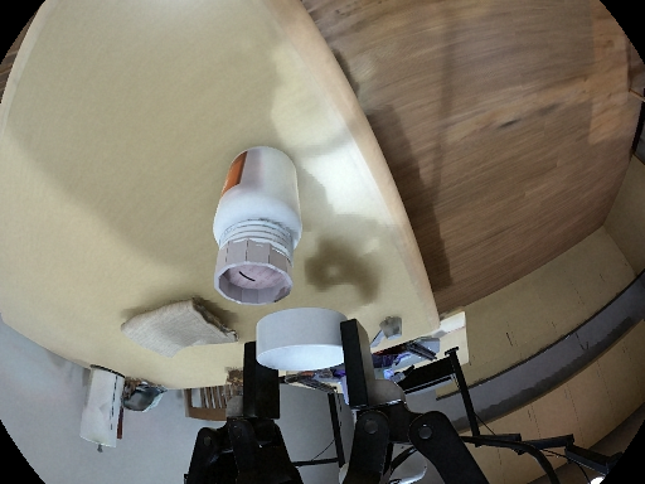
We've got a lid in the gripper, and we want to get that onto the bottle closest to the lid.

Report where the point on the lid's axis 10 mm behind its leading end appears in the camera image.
(304, 346)

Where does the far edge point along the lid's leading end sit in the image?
(300, 342)

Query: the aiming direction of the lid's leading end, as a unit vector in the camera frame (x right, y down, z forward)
[-0.10, -0.74, 0.66]

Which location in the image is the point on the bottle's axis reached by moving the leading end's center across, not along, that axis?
(252, 318)

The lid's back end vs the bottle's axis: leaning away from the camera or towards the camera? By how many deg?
1 degree away

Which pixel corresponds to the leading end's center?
(302, 327)

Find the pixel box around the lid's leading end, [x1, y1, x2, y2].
[256, 306, 348, 342]

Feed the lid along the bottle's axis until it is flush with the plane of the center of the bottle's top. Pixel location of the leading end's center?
(299, 297)

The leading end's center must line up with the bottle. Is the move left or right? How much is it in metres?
0.0230 m left

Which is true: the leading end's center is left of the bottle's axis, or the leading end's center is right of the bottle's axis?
right

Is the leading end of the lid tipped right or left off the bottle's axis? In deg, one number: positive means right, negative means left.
+1

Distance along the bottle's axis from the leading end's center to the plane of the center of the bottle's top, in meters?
0.0169 m

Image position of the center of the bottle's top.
(253, 286)

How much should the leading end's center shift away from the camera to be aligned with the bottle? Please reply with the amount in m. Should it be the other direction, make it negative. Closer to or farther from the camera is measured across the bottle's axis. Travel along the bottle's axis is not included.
-0.0113

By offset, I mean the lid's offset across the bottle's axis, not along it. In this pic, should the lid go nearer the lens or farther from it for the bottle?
Nearer

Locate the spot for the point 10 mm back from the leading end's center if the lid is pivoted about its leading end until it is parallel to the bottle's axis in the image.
(304, 346)

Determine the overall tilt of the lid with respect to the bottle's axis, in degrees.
2
